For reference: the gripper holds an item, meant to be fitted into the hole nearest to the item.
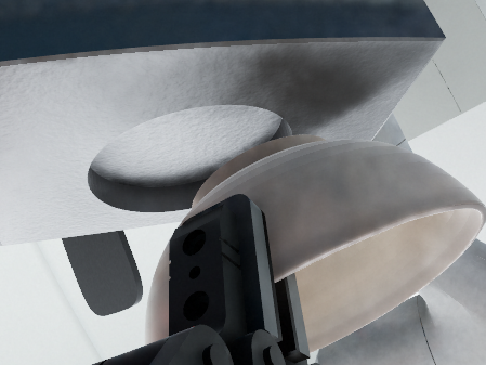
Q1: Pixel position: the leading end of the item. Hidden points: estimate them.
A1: [264, 185]
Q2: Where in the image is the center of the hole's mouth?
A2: [191, 166]
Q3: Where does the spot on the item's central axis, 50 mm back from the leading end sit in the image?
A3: [325, 306]
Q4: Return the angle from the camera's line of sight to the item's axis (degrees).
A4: 63°
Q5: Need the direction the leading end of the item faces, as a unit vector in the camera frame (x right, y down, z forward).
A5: [-0.38, -0.78, 0.50]
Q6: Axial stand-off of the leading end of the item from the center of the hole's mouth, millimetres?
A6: 17.4 mm
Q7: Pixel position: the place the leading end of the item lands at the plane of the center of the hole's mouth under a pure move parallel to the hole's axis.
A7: [252, 144]
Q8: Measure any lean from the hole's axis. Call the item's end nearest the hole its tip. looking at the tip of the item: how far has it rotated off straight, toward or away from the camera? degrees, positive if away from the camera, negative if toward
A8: +5°
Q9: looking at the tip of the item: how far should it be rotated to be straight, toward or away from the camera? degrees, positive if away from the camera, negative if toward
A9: -5°
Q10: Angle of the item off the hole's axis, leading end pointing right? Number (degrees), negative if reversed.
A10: -9
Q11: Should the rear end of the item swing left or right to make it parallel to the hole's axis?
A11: Left
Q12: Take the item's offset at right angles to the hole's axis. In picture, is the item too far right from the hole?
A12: Yes
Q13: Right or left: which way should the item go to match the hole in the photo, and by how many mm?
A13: Left, 24.4 mm
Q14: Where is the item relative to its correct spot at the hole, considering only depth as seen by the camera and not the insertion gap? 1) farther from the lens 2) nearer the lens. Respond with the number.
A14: 2
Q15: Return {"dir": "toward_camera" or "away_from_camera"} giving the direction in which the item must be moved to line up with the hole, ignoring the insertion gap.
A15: {"dir": "away_from_camera"}
